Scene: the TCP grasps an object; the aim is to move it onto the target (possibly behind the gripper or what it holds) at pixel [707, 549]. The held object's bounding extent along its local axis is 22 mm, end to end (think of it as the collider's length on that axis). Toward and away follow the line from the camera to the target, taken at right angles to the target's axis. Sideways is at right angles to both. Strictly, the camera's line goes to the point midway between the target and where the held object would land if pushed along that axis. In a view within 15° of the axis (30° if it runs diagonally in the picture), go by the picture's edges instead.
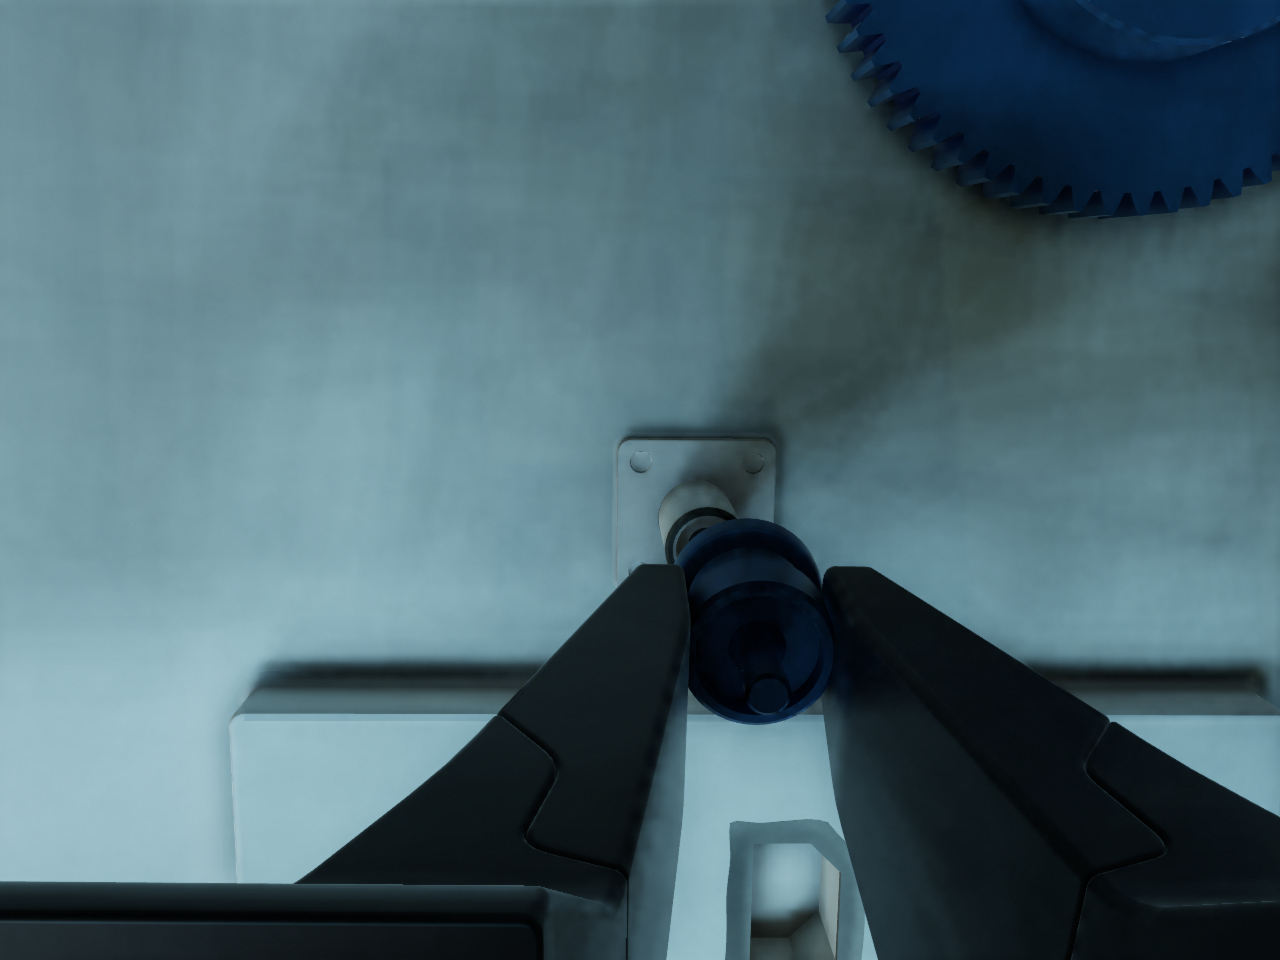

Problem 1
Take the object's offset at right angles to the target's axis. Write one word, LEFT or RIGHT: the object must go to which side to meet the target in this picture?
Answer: LEFT

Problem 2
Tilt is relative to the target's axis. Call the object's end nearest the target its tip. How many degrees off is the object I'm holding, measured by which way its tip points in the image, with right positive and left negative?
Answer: 4°

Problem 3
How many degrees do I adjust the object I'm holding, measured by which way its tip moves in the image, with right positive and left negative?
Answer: -4°

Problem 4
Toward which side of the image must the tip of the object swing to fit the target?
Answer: Left

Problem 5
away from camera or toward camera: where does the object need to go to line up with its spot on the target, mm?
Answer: toward camera, 4 mm

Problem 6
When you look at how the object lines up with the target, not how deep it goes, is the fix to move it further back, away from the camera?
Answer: No

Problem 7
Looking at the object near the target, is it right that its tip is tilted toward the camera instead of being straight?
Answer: Yes

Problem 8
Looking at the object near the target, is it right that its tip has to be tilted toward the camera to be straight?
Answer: No
